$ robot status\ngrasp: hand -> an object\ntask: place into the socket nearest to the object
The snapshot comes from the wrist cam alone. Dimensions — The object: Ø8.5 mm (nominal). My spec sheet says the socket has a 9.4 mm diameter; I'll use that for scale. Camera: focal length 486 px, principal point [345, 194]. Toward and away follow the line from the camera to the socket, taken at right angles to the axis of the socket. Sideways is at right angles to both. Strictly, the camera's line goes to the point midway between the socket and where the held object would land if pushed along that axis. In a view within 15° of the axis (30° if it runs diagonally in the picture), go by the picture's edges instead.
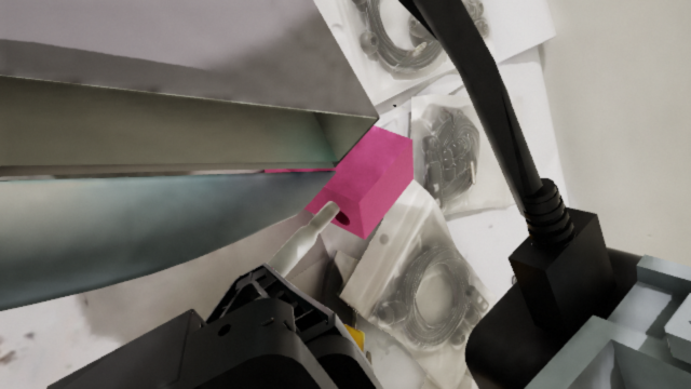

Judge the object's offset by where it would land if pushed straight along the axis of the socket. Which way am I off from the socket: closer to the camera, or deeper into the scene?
Closer to the camera.
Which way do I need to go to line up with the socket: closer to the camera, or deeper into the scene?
Deeper into the scene.
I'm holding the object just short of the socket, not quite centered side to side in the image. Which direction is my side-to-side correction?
Rightward.
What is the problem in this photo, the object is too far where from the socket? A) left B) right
A
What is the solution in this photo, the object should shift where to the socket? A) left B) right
B
